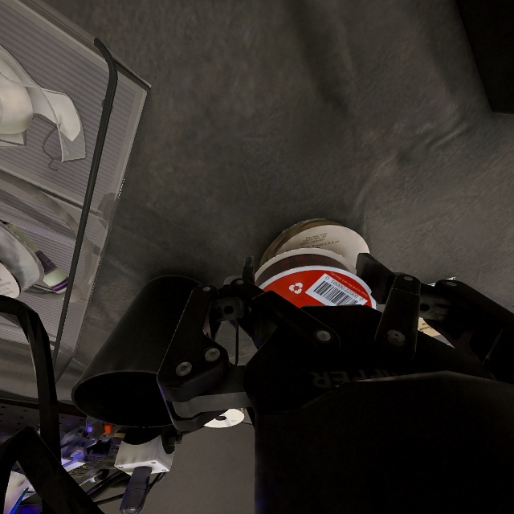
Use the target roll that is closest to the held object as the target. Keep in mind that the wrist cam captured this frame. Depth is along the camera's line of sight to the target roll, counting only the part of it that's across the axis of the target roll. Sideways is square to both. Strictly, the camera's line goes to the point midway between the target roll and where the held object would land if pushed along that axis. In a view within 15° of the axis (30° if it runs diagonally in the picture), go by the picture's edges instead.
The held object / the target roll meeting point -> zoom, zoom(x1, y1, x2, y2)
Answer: zoom(190, 170, 400, 380)
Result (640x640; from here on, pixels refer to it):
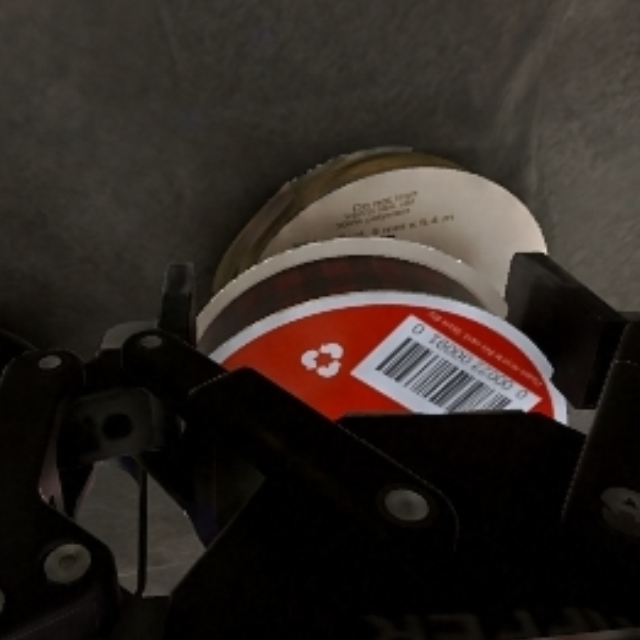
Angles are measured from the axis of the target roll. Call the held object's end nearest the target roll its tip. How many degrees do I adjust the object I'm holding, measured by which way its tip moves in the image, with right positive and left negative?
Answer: -4°
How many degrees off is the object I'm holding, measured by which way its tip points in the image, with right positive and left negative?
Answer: 4°
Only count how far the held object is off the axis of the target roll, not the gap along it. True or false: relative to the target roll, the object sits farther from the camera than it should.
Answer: True
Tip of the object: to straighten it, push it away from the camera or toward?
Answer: Toward
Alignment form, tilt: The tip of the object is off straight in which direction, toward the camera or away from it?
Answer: The tip is off straight by 5° away from the camera.
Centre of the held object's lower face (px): [343, 391]
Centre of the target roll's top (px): [347, 324]
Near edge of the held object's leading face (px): [283, 250]
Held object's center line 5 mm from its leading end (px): [347, 403]
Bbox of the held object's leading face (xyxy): [172, 236, 523, 509]
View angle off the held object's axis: 42°
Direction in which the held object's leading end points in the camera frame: [0.02, -0.47, 0.88]
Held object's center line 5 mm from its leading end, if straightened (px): [348, 404]
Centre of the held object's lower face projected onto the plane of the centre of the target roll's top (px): [323, 339]
